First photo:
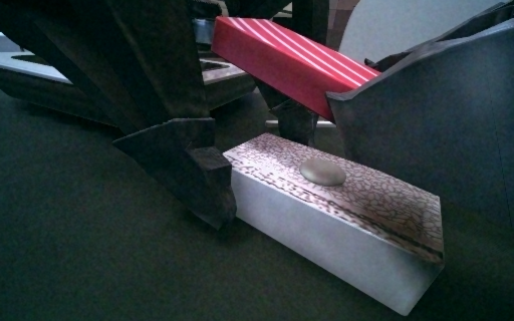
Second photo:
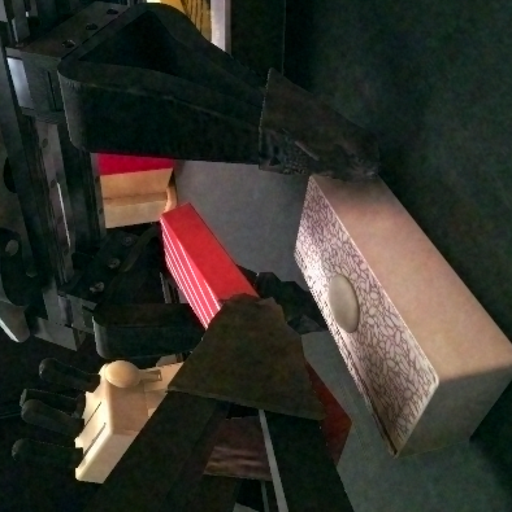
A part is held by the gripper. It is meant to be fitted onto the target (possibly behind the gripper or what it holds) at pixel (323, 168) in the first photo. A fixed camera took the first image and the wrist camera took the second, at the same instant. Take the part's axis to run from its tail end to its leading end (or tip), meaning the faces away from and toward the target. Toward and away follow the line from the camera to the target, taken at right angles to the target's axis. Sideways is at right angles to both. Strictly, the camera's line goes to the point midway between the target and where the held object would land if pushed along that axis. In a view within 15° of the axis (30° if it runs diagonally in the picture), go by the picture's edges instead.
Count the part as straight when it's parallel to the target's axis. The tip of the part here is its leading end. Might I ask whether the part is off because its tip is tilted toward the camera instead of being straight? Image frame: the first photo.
No

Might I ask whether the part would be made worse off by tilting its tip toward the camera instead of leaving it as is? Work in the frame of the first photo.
No

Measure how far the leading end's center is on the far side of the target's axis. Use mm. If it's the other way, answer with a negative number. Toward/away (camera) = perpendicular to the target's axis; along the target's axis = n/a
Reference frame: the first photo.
-2

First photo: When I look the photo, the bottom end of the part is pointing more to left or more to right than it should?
left

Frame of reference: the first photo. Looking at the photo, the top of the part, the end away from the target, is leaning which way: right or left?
right

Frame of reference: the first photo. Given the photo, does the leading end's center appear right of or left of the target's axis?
Left

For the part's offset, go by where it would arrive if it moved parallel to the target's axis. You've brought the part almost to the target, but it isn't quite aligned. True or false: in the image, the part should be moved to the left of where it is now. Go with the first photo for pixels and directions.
False

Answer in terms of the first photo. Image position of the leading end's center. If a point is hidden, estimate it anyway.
(331, 101)

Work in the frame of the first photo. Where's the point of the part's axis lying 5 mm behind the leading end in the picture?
(339, 85)

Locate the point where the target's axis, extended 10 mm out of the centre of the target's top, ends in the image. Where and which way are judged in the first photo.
(330, 142)

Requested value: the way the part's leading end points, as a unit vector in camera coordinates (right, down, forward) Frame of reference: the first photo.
[-0.26, 0.72, 0.64]

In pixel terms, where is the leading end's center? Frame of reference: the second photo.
(254, 317)

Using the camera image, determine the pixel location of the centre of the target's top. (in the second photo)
(339, 304)

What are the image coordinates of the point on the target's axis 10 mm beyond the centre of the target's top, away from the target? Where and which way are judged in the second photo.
(304, 310)

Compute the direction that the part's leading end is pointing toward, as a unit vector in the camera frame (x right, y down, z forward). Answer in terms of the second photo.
[0.87, -0.34, 0.35]

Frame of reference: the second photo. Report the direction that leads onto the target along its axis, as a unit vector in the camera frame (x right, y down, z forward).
[0.97, -0.13, 0.21]

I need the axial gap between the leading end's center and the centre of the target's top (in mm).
23 mm

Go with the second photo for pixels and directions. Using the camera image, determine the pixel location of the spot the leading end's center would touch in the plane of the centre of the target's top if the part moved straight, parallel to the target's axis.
(334, 303)

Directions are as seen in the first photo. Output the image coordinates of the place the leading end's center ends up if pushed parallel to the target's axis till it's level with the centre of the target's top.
(314, 169)
